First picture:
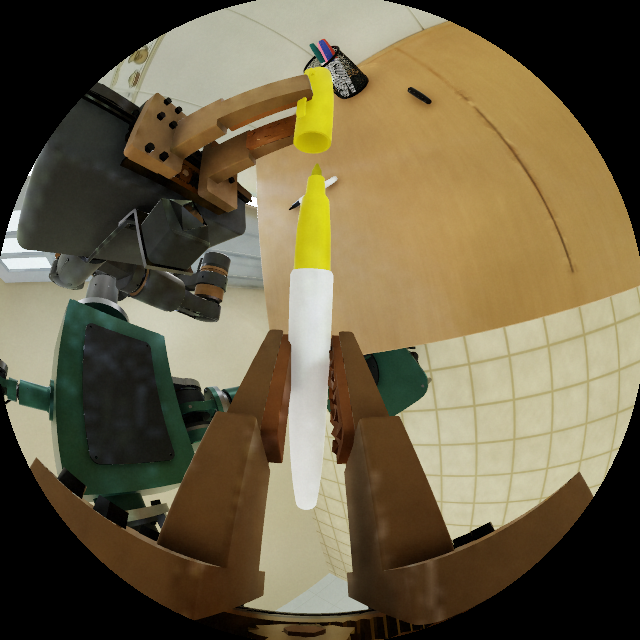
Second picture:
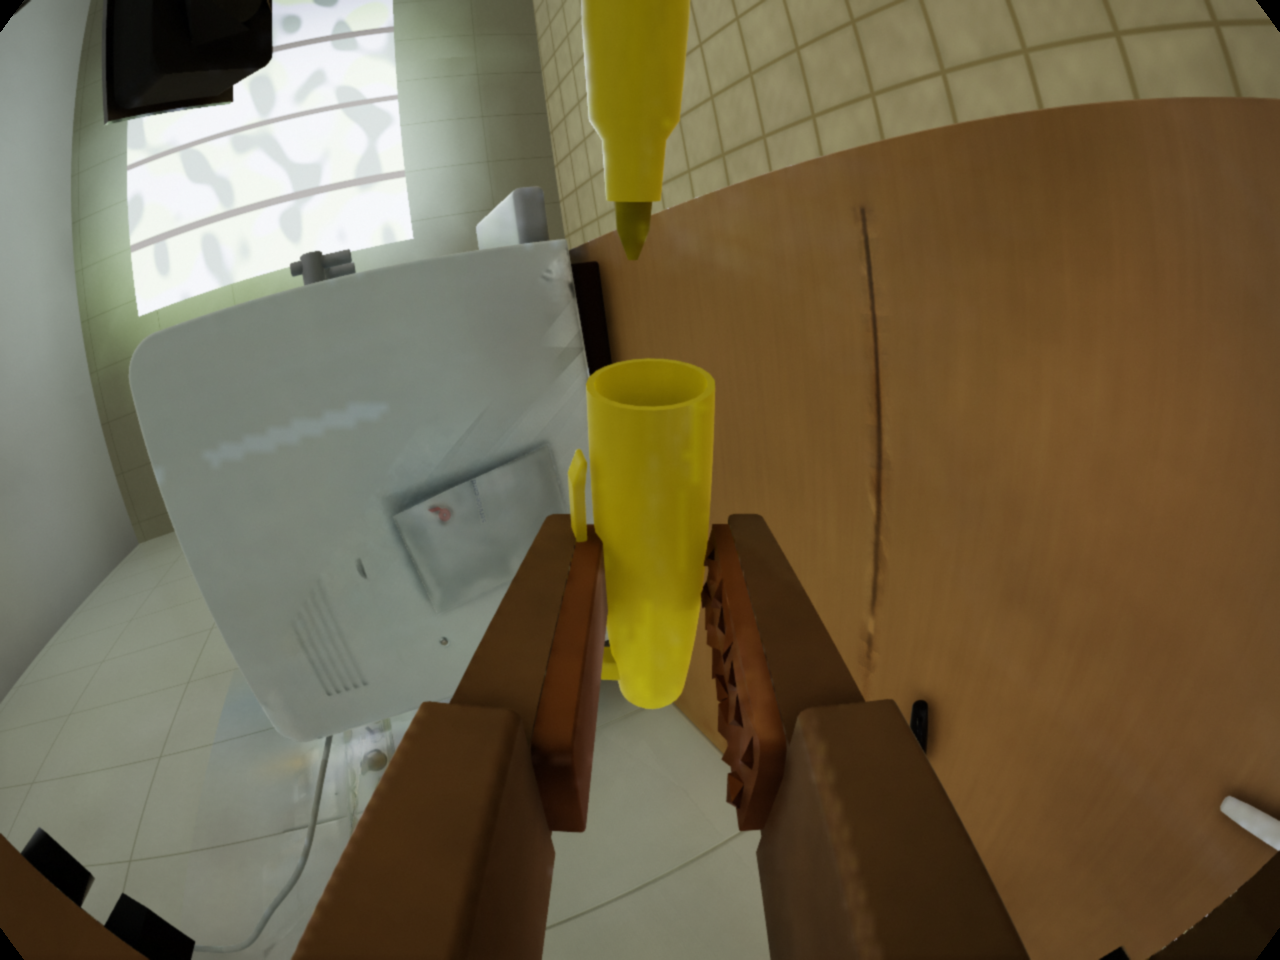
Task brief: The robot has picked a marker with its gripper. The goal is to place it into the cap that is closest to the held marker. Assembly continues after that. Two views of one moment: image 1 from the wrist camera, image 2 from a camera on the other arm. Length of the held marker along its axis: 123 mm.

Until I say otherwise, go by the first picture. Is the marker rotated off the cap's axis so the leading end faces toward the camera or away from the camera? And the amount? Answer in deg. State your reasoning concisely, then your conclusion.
If it were straight, the marker would be seen about 53° from end-on
It's seen about 54° from end-on
Its tail end leans 54 - 53 = 1° away from the camera, so its leading end points toward the camera
Answer: Toward, 1°
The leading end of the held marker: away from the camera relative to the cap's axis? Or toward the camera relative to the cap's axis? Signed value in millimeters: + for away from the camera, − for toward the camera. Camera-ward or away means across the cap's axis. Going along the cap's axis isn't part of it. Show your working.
The first picture: leading end at (317, 164), cap at (312, 142)
The second picture: leading end at (632, 259), cap at (650, 381)
Let g be the gap along the axis, d the offset away from the first picture's camera, and s the offset to the right in the first picture
s ≈ 2.2 mm
In the first picture it looks 7.3 mm out along the axis: 0.74 g + 0.67 d - 0.01 s = 7.3
In the second picture it looks 12.2 mm out along the axis: 0.92 g - 0.12 d + 0.38 s = 12.2
Solving: g = 12.0 mm, d = -2.4 mm
Answer: -2.4
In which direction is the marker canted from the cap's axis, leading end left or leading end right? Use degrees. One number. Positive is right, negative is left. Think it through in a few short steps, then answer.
Leading end at (317, 164)
50 mm back along its center line: (310, 321)
If it were straight, that would be at (307, 321)
The difference has a component of 2.8 px right
At about 3.6 px/mm, that's 2.8 / 3.6 = 0.8 mm
Its tail end leans asin(0.8 / 50) = 1° that way, so its leading end points left
Answer: -1
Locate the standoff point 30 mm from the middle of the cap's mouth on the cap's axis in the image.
(306, 214)
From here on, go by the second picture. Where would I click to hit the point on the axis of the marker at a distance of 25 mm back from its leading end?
(635, 13)
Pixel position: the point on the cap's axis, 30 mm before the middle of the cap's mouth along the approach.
(647, 76)
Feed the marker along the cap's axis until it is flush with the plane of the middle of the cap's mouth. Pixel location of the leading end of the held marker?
(635, 371)
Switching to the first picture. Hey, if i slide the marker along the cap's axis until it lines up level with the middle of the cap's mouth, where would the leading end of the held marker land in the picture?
(319, 138)
